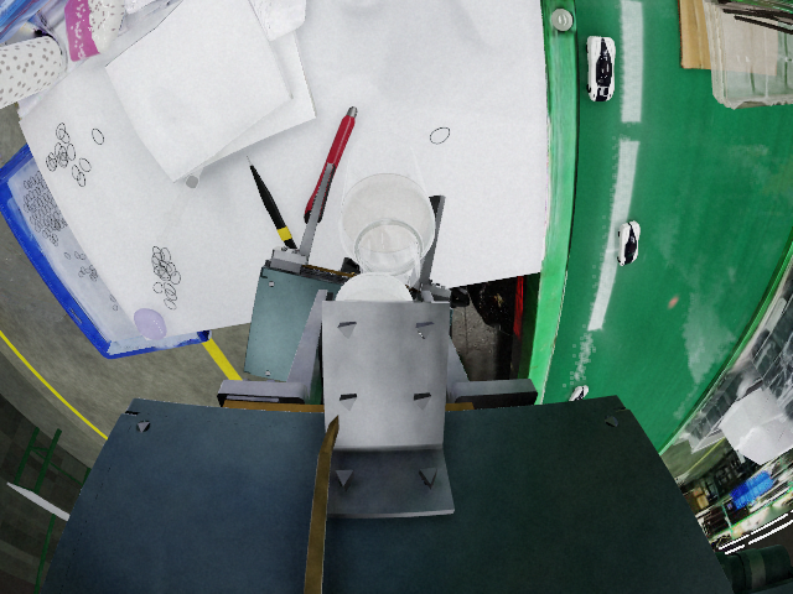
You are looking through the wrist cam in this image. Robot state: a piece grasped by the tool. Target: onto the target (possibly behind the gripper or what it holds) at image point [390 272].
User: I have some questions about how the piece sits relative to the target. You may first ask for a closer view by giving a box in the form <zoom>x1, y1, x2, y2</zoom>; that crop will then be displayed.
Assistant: <zoom>270, 210, 450, 390</zoom>
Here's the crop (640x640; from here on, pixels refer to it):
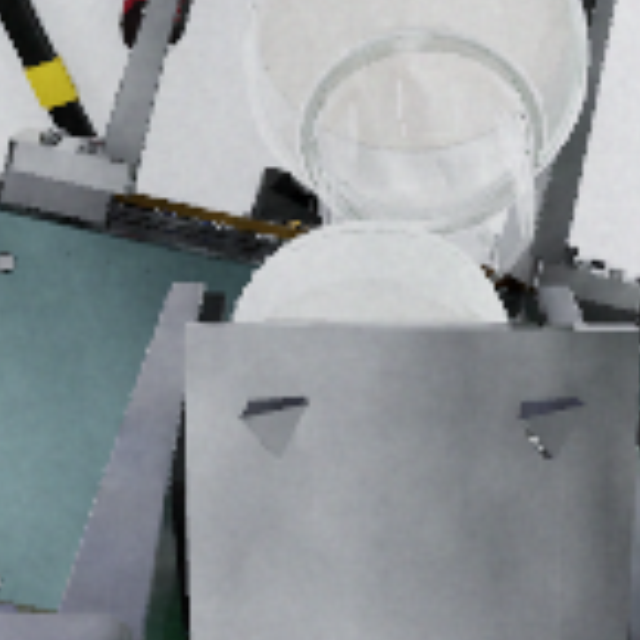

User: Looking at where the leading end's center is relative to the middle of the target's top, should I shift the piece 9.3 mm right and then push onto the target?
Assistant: Not yet. Swing the piece's rear end 13° away from the camera, pivoting on its leading end. Then make that move, and slide it straight on.

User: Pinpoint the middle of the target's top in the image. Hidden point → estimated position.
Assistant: (428, 219)

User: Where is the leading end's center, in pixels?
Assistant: (369, 346)

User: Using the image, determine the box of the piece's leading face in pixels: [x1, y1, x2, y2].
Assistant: [230, 217, 508, 462]

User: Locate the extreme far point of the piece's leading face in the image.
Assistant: (377, 462)

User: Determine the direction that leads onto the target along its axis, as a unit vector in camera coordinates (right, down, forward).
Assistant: [-0.06, -0.65, 0.76]

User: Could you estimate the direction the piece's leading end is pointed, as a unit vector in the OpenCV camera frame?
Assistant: [-0.07, -0.46, 0.89]

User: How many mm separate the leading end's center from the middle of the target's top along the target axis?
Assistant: 25.9 mm

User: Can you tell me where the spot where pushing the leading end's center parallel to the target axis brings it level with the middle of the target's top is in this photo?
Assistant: (367, 232)
